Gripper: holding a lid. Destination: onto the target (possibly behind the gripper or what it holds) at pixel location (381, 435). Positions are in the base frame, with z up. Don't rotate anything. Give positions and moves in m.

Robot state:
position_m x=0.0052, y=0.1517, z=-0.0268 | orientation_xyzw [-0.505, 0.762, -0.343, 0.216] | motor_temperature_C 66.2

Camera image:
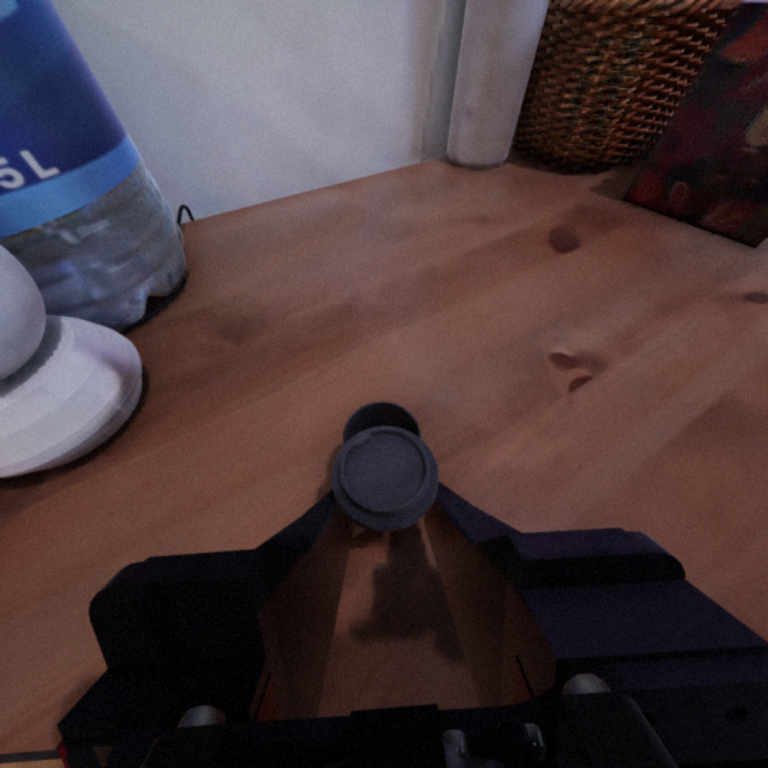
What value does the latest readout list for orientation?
[-0.505, 0.762, -0.343, 0.216]

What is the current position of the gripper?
x=0.0052, y=0.1517, z=-0.0268
